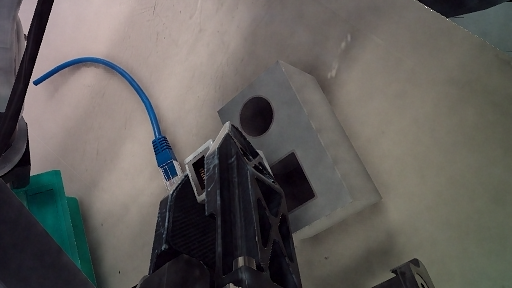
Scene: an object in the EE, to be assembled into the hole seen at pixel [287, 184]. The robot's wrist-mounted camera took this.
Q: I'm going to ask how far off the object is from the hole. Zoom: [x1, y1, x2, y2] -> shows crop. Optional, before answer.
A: [180, 80, 380, 280]
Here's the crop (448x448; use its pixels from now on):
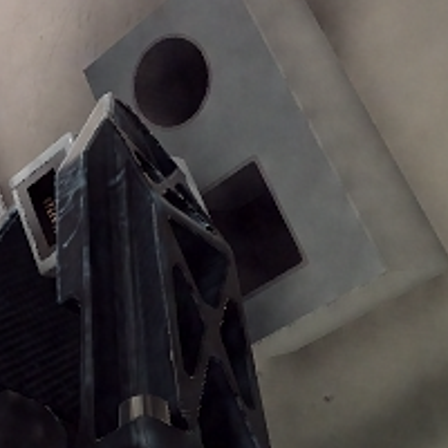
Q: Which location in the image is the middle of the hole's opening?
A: (240, 233)
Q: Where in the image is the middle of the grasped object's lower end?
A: (172, 219)
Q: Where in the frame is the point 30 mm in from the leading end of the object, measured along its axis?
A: (73, 206)
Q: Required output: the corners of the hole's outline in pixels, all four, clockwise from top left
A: (183, 208), (254, 159), (304, 260), (226, 306)
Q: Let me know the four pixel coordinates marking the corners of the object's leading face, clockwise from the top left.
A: (126, 199), (184, 157), (222, 241), (160, 282)
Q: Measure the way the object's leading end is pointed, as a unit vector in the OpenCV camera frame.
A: [0.58, 0.15, 0.80]
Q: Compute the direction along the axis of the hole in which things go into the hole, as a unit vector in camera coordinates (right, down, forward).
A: [0.59, 0.09, 0.81]
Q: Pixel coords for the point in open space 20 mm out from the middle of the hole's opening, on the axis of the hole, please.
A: (182, 232)
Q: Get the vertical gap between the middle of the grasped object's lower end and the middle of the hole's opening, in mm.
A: 4.2 mm
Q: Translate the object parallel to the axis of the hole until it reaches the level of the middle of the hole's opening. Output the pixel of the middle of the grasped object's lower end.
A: (184, 220)
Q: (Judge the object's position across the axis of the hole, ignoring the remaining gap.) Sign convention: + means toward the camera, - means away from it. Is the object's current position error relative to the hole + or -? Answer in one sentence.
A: The error is -.
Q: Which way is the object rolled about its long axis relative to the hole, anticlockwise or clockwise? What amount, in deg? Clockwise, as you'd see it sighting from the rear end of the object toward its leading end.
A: anticlockwise, 2°
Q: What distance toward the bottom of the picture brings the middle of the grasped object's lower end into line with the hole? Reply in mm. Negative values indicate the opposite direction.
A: 2.4
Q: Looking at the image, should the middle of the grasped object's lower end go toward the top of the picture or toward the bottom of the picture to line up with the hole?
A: down
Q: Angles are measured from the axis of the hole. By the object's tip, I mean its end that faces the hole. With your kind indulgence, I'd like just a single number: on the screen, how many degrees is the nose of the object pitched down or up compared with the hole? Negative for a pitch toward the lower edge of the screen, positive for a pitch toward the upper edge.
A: -4°
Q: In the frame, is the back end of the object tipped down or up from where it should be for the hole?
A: up
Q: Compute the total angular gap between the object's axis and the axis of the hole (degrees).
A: 4°
